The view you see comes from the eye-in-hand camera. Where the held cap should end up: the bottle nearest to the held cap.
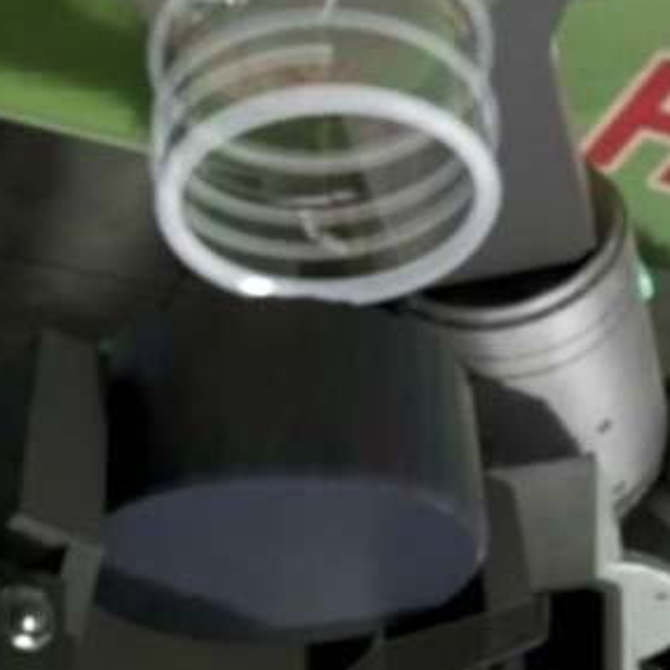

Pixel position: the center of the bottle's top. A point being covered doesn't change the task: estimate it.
[327, 215]
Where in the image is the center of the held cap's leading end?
[269, 411]
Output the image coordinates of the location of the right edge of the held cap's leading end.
[468, 403]
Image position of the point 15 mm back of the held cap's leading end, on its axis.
[273, 546]
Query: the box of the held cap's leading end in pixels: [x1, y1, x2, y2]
[70, 293, 468, 502]
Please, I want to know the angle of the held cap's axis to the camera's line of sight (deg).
59°
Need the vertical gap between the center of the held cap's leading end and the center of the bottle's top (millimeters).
13.0 mm
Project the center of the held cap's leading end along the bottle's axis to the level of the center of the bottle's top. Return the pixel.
[269, 303]
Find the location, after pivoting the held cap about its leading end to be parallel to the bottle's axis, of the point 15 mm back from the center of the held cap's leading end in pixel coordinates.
[270, 549]
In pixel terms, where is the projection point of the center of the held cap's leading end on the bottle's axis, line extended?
[331, 330]
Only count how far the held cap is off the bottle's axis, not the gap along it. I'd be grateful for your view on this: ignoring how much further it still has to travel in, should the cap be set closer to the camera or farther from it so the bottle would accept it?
closer
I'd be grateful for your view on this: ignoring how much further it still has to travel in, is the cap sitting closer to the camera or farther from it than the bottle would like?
farther
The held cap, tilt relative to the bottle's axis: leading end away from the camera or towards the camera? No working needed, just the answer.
Away
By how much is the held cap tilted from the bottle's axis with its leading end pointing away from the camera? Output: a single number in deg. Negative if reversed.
+3
